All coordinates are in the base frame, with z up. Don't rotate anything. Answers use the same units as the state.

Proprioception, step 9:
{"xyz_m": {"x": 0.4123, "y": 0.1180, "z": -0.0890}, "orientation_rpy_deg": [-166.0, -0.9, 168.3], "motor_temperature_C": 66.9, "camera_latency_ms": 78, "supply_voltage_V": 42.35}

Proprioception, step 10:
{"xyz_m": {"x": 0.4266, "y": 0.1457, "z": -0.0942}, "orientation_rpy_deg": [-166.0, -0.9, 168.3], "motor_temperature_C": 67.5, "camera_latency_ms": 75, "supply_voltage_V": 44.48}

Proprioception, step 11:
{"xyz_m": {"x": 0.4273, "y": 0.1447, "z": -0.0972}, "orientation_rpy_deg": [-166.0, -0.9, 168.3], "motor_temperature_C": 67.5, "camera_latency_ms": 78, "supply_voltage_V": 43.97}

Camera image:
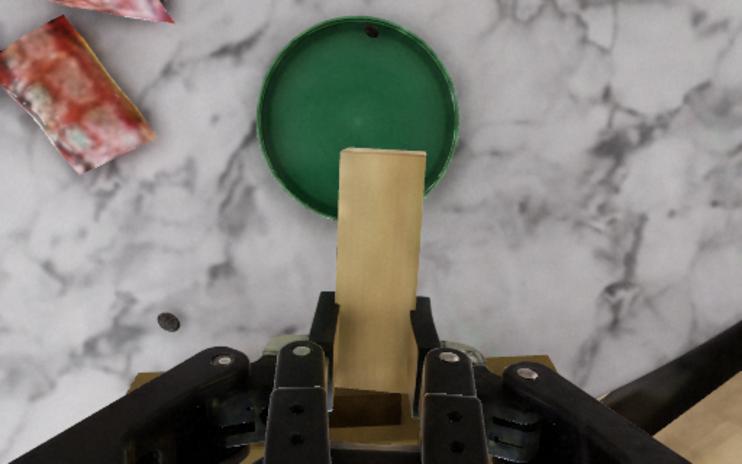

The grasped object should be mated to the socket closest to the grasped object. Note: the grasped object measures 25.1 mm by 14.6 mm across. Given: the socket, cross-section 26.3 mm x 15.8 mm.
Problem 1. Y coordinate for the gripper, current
0.1447 m
